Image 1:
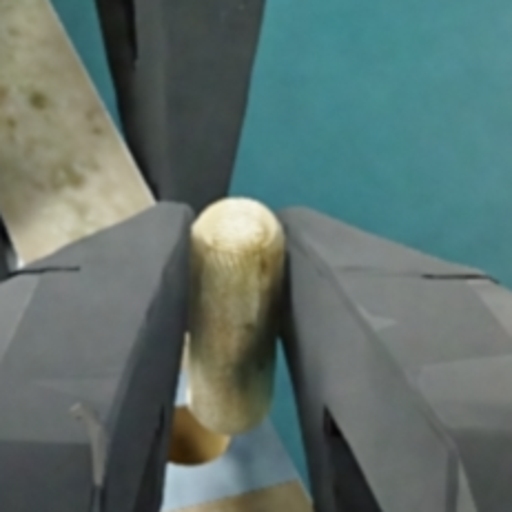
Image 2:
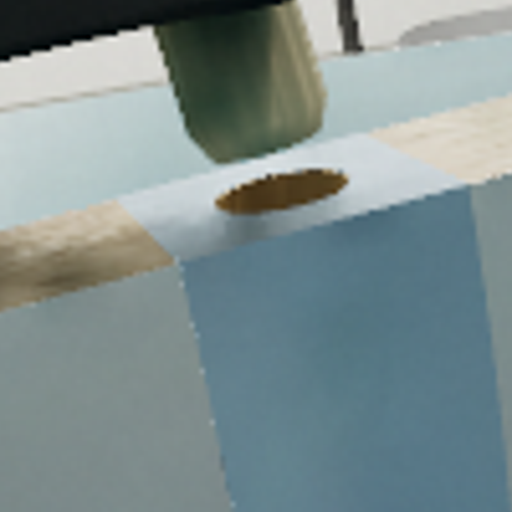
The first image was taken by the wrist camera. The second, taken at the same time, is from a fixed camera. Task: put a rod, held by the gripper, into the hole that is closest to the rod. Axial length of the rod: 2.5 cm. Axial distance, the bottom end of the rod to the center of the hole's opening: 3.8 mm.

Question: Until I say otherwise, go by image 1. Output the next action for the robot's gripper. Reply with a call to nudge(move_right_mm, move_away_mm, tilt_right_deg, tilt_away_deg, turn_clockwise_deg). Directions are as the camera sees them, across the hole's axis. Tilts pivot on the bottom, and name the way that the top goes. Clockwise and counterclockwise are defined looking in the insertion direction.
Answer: nudge(-3.8, 0.0, 0, 6, 0)
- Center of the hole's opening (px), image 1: (187, 435)
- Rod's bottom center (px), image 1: (229, 408)
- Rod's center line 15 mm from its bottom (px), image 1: (234, 303)
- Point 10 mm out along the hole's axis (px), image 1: (190, 359)
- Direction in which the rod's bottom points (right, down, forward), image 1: [0.01, 0.62, 0.78]
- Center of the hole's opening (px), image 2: (281, 191)
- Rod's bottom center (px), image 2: (265, 142)
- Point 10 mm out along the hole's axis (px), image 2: (248, 20)
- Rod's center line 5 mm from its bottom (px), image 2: (238, 54)
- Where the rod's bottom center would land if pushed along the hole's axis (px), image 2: (278, 210)
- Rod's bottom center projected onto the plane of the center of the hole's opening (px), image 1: (228, 437)
